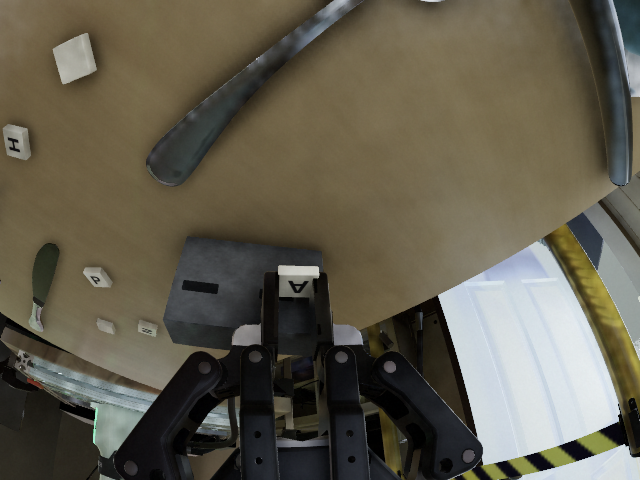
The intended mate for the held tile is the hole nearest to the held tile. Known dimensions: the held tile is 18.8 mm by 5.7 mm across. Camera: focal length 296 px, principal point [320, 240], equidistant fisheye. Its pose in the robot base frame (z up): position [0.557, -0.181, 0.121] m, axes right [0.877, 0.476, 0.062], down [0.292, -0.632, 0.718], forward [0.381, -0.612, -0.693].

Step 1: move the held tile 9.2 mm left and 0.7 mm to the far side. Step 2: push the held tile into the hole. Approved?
Not yet. Swing the held tile's rear end 6 degrees right, pivoting on its leading end. Then make that move, and guide it straight in.
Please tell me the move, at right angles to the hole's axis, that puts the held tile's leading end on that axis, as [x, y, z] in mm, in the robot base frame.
[-8.5, -2.4, -2.5]
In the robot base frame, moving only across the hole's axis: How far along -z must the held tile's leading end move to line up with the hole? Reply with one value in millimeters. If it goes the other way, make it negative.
2.5
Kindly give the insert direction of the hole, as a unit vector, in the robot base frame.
[0.27, -0.96, 0.00]
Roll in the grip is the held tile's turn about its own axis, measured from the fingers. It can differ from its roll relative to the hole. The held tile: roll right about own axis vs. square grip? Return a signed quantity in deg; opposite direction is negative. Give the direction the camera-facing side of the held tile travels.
0
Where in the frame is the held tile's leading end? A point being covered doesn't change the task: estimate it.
[296, 293]
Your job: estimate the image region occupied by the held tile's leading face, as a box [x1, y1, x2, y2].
[277, 288, 315, 298]
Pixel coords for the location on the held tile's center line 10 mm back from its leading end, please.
[297, 281]
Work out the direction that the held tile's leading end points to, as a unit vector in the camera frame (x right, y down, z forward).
[-0.11, 0.70, 0.71]
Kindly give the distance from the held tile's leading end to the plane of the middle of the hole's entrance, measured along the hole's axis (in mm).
7.1
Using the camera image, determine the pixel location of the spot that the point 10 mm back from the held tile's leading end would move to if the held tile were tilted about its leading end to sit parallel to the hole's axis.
[300, 281]
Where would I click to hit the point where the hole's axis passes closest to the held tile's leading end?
[279, 287]
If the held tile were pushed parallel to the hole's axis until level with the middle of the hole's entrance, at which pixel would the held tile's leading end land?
[294, 300]
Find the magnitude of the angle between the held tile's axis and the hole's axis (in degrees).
7
